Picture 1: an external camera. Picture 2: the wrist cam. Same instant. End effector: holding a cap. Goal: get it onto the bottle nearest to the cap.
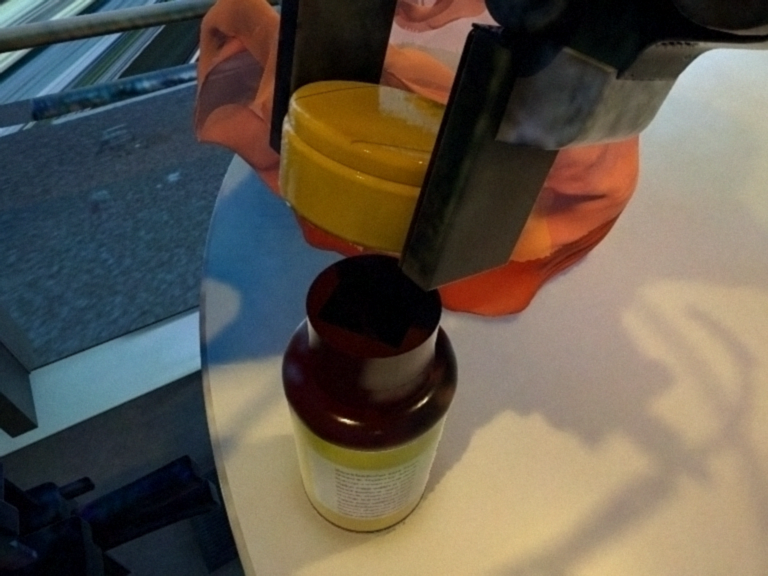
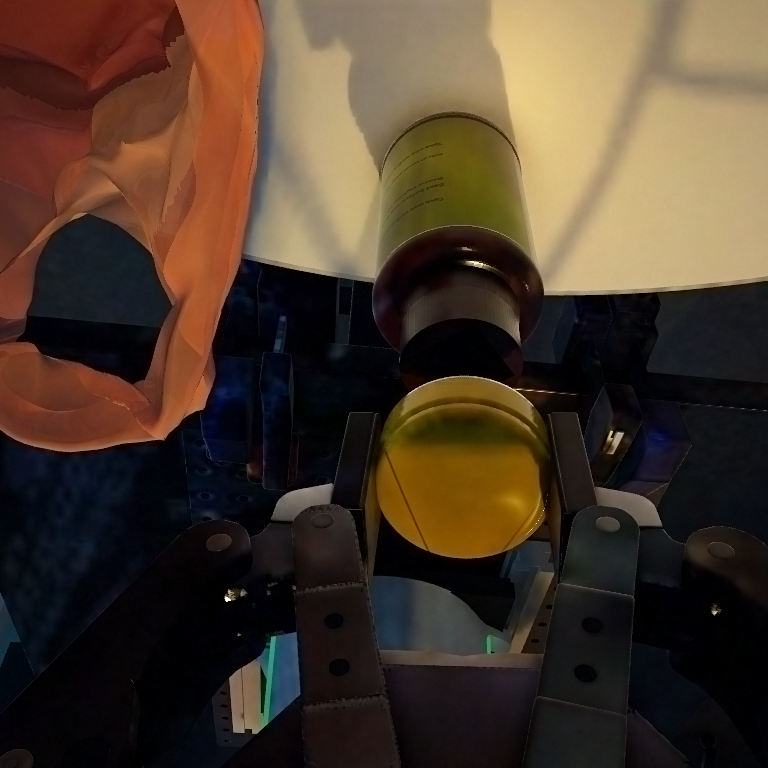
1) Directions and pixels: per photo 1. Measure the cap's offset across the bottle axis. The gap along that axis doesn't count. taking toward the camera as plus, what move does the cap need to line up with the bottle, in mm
+1 mm
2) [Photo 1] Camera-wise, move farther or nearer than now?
Nearer
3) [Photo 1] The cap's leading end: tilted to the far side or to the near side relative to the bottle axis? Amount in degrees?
Near side, 12 degrees
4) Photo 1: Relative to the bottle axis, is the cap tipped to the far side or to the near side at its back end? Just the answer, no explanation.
Far side
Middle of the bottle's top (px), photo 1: (374, 301)
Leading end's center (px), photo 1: (381, 197)
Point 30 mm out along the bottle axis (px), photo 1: (380, 202)
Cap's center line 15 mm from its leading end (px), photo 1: (401, 123)
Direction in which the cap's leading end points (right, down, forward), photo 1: [-0.24, 0.79, 0.57]
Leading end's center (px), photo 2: (464, 451)
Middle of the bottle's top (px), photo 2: (460, 366)
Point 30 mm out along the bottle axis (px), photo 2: (465, 450)
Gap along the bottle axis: 31 mm
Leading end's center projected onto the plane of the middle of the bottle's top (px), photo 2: (459, 364)
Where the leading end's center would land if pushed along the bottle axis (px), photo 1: (375, 299)
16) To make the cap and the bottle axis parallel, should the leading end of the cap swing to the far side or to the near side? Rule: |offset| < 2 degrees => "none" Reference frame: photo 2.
Near side
